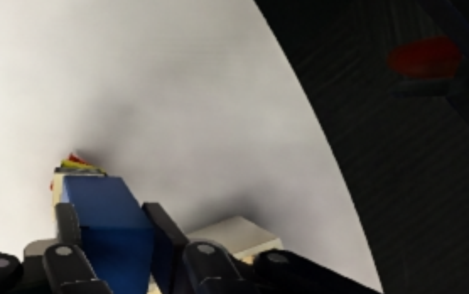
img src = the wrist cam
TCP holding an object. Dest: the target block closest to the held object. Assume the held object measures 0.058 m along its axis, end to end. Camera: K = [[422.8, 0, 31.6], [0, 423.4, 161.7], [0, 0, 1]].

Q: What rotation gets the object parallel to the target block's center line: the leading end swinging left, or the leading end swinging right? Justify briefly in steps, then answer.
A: Leading end at (90, 203)
50 mm back along its center line: (108, 253)
If it were straight, that would be at (98, 228)
The difference has a component of 11.2 px right
At about 2.65 px/mm, that's 11.2 / 2.65 = 4.2 mm
Its back end leans asin(4.2 / 50) = 5° that way, so its leading end points left
=> right
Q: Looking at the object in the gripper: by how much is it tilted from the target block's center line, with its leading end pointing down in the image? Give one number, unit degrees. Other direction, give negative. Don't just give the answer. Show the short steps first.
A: Leading end at (90, 203)
50 mm back along its center line: (108, 253)
If it were straight, that would be at (98, 228)
The difference has a component of 25.4 px down in the image
At about 2.57 px/mm, that's 25.4 / 2.57 = 9.9 mm
Its back end leans asin(9.9 / 50) = 11° that way, so its leading end points up in the image
=> -11
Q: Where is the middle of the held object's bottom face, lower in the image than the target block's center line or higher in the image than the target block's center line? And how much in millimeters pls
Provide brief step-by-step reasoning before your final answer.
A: Leading end at (90, 203), target block at (78, 198)
Gap along the axis ≈ 32.7 mm
Pushed straight on, it lands at (86, 191)
Its miss has a component of 6.9 px up in the image
Scale that way ≈ 1.73 px/mm
Offset = 6.9 / 1.73 = 4.0 mm
=> higher, 4.0 mm
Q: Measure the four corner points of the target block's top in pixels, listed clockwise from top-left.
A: (53, 171), (105, 174), (102, 225), (51, 222)
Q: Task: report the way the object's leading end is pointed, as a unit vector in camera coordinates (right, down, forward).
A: [-0.01, -0.29, 0.96]
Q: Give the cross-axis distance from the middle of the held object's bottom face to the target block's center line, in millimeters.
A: 6.2 mm
